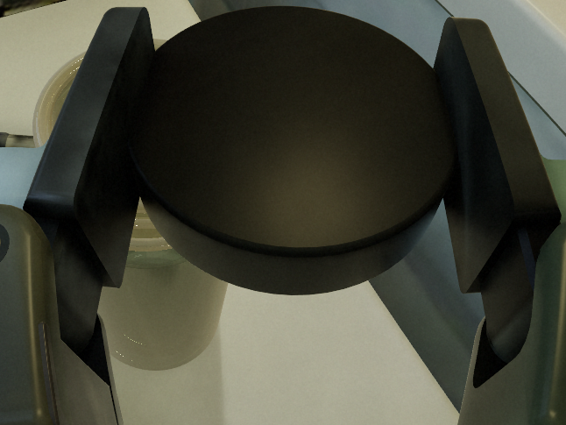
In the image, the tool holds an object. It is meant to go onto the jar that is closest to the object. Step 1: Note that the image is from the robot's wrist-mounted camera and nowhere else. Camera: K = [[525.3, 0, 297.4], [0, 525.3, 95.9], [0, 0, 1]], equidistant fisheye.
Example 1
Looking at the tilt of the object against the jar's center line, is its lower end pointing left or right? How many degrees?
8° right
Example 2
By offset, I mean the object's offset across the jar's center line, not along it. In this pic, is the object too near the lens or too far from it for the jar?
Too near
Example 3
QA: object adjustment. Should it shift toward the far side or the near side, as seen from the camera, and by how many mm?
Far side, 12.8 mm
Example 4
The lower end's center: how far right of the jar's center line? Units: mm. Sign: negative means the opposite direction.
26.8
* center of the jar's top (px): (144, 108)
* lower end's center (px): (289, 156)
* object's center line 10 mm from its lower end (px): (292, 115)
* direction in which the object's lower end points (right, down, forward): [-0.06, 0.70, 0.71]
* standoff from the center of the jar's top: 7.0 mm
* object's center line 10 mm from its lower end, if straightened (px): (301, 116)
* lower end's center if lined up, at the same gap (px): (143, 82)
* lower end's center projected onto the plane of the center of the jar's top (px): (282, 180)
